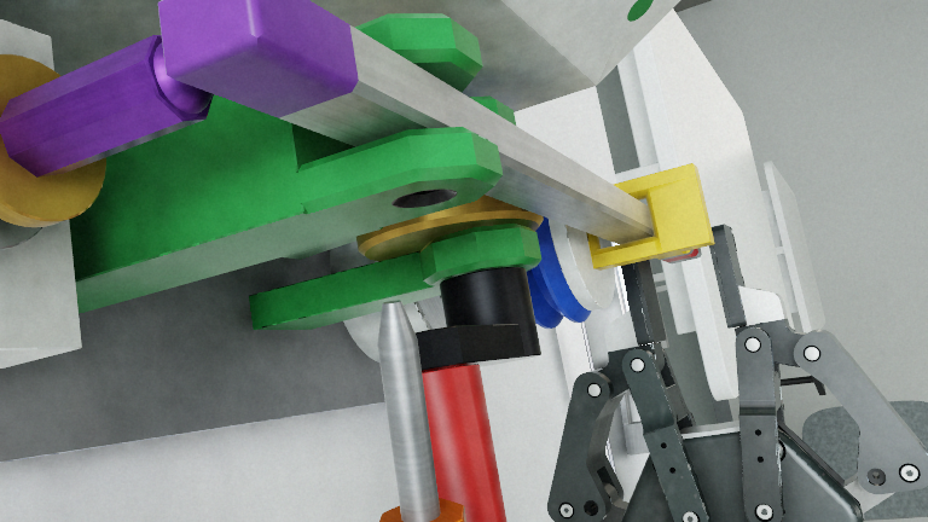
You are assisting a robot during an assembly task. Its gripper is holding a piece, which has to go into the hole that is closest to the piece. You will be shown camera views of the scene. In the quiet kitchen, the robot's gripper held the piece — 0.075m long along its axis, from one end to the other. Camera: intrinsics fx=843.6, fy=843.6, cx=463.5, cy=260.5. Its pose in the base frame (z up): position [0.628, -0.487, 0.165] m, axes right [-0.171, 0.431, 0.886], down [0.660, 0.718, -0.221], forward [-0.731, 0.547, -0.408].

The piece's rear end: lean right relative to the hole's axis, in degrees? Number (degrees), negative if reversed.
-2

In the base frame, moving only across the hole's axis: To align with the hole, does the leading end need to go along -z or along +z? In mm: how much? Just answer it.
+z, 3.4 mm

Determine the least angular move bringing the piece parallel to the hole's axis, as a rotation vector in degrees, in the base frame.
[6, -6, -13]

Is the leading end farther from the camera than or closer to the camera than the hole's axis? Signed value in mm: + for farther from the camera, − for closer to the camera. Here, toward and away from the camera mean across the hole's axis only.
-6.8

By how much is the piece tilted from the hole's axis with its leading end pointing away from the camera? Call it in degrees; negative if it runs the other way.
-15

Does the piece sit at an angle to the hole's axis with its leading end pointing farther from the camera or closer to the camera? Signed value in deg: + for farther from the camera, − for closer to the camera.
-15

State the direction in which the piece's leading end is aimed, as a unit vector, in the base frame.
[-0.56, -0.82, 0.15]

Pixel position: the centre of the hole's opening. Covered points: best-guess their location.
[424, 198]

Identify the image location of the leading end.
[391, 302]

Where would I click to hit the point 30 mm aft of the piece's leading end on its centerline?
[418, 496]

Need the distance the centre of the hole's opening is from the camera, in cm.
13.5 cm

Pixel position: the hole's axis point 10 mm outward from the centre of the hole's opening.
[434, 259]

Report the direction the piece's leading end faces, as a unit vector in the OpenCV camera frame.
[-0.13, -0.99, -0.10]

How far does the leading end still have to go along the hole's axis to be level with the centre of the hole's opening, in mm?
16.5 mm

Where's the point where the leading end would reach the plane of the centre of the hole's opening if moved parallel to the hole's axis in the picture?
[375, 195]
